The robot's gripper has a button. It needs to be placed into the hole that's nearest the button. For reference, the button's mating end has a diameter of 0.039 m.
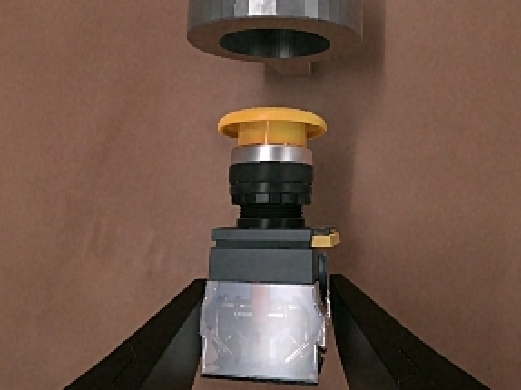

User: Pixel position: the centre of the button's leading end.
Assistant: (272, 116)
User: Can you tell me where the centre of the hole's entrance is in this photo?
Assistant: (274, 45)
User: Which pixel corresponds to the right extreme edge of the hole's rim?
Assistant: (330, 46)
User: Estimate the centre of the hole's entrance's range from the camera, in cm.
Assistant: 14.4 cm
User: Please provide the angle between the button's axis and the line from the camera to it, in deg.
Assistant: 75°
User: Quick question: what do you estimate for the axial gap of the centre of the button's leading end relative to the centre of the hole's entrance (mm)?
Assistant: 26.8 mm
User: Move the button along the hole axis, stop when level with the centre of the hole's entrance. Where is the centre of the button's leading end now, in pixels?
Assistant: (273, 45)
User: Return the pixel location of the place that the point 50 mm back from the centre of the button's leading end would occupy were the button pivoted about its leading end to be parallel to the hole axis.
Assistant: (269, 257)
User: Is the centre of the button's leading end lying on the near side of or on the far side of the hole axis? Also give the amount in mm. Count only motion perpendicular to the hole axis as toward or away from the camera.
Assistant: Hard to tell from this view: probably between 6.0 mm to the near side and 6.0 mm to the far side. I'd look again from closer, or from another side.
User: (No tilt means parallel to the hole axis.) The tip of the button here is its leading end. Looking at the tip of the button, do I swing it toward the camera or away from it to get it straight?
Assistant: Toward
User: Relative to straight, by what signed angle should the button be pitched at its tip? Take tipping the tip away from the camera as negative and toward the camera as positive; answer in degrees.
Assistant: +10°
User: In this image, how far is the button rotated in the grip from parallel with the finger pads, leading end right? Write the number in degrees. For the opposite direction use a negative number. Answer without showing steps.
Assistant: +2
